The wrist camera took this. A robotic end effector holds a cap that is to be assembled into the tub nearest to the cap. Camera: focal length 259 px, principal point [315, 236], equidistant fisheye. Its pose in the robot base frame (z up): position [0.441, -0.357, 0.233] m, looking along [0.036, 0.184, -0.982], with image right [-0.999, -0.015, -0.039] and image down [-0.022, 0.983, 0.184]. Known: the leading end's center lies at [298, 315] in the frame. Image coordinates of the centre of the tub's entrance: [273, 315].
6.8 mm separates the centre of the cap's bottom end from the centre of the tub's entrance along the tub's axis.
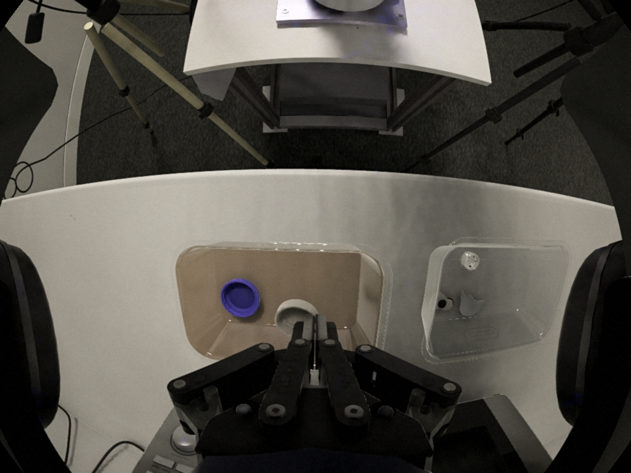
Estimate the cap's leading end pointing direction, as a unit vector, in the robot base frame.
[-0.06, -0.19, -0.98]
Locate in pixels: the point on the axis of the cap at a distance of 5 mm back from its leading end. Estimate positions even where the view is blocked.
[296, 320]
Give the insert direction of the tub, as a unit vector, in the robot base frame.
[0.00, 0.00, -1.00]
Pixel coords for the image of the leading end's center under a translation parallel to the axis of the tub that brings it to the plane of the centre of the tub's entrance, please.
[299, 311]
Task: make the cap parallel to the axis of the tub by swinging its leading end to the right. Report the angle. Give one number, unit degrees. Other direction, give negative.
-0.1
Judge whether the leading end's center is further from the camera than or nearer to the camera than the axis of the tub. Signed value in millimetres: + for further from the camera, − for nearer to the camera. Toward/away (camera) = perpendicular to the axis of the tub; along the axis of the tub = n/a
-10.3
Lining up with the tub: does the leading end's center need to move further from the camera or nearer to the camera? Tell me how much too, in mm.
further, 10.3 mm
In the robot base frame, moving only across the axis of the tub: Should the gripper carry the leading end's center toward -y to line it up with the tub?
no
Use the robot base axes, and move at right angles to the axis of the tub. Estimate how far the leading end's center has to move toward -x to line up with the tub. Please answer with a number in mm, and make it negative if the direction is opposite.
-19.5
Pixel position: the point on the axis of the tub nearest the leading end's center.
[271, 320]
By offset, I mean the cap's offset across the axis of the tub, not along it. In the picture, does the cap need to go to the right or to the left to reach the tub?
It needs to go to the left.
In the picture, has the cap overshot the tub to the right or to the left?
It has overshot to the right.
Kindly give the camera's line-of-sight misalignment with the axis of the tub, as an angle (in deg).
30.4°
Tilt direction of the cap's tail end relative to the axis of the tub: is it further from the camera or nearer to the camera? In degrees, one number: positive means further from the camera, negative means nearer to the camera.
11.8
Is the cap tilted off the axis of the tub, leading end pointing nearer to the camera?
yes
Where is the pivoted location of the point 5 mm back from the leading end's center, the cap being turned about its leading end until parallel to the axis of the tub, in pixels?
[297, 319]
